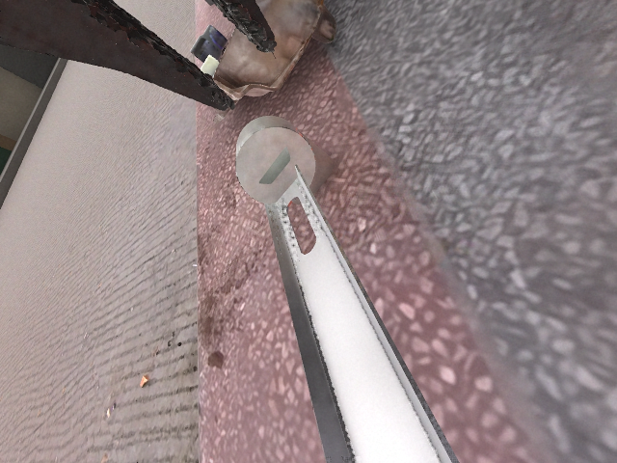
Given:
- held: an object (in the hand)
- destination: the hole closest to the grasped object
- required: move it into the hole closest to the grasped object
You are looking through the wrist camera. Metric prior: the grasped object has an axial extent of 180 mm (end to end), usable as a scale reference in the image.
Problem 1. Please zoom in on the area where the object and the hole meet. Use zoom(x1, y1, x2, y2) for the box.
zoom(170, 110, 400, 340)
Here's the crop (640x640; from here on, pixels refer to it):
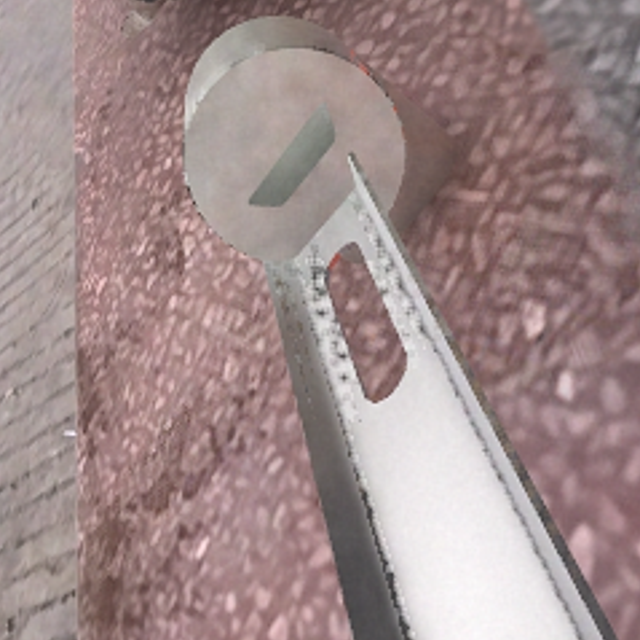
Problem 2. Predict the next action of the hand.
Tilt the object's tail end 6° towards the camera, pivoting on its leading end. Then slide it straight in.
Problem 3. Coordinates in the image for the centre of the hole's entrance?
(297, 162)
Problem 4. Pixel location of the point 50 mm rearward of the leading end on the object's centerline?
(399, 430)
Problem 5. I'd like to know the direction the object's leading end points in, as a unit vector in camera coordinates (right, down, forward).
[-0.23, -0.54, 0.81]
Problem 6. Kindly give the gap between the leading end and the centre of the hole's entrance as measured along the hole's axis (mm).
29.4 mm
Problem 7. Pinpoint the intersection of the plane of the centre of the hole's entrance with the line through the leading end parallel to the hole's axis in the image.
(297, 160)
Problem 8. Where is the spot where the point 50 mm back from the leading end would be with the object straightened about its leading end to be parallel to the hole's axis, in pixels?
(381, 394)
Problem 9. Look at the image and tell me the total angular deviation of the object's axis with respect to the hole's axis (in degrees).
6°
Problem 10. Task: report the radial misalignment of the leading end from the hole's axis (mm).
0.5 mm
